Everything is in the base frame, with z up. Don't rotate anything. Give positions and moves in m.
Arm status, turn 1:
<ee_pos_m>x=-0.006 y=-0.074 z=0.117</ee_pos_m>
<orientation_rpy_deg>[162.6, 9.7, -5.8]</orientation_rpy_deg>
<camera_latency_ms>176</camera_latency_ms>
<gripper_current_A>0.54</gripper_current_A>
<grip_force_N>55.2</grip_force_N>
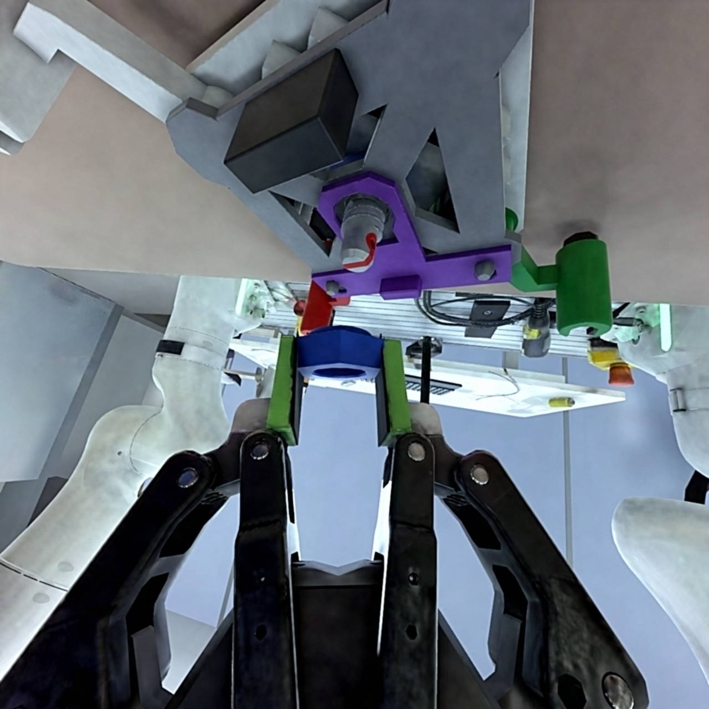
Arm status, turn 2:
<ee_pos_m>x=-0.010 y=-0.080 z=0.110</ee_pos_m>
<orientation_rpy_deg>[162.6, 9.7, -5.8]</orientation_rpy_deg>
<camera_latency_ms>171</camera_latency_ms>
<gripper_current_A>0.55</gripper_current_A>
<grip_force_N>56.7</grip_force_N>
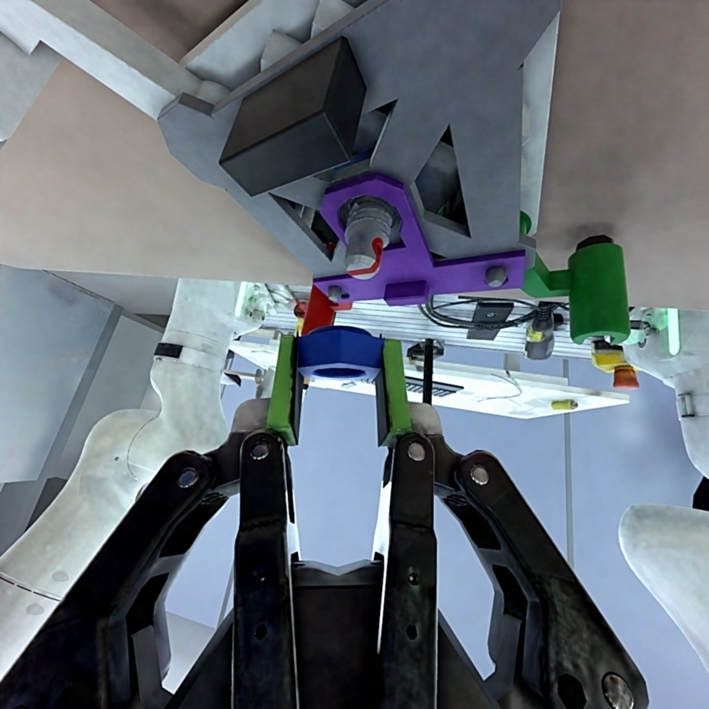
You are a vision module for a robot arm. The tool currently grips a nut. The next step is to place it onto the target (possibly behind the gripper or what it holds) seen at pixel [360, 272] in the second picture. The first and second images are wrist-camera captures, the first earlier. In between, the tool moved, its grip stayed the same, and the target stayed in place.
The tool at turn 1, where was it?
x=-0.006 y=-0.074 z=0.117

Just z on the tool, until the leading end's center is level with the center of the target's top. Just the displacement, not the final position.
x=0.000 y=0.000 z=-0.029

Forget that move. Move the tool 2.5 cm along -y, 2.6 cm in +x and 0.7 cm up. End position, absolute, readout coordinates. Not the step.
x=0.016 y=-0.105 z=0.117

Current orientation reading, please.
[162.6, 9.7, -5.8]
